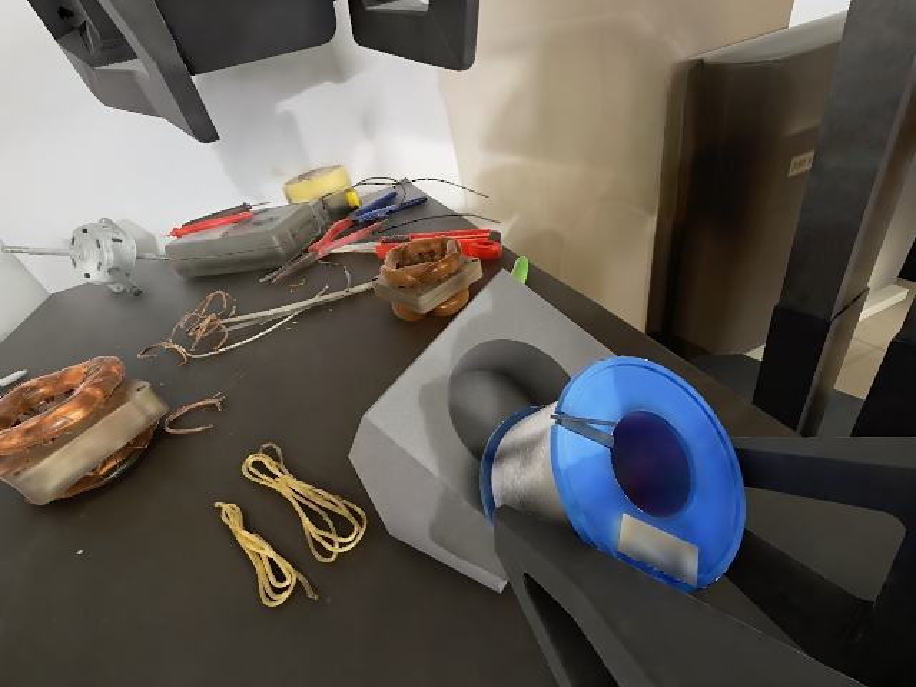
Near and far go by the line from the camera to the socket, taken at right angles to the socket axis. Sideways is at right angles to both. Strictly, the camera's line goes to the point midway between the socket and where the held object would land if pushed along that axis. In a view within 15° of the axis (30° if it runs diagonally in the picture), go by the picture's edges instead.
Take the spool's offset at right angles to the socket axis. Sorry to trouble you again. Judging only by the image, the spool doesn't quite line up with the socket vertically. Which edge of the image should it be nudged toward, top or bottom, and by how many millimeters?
Top, 25.7 mm
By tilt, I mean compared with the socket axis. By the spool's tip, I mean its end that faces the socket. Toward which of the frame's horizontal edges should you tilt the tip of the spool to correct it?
Toward the bottom edge
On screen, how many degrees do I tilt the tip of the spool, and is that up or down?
6°, down
